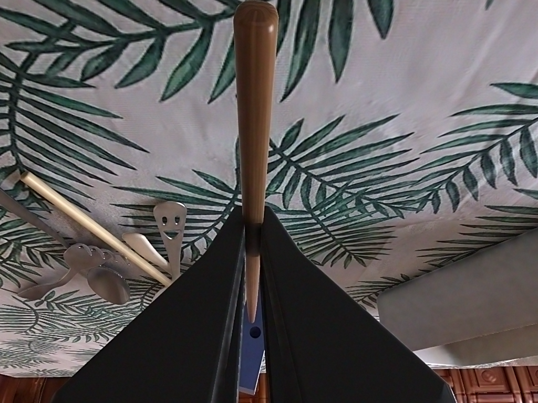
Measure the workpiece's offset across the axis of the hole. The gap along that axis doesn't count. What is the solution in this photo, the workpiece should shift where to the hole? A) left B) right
B

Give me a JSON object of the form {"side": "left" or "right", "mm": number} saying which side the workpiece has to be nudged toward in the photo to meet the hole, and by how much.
{"side": "right", "mm": 2.5}

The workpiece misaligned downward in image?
No

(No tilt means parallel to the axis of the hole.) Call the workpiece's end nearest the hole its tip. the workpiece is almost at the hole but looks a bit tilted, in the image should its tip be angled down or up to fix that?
its tip should be angled down.
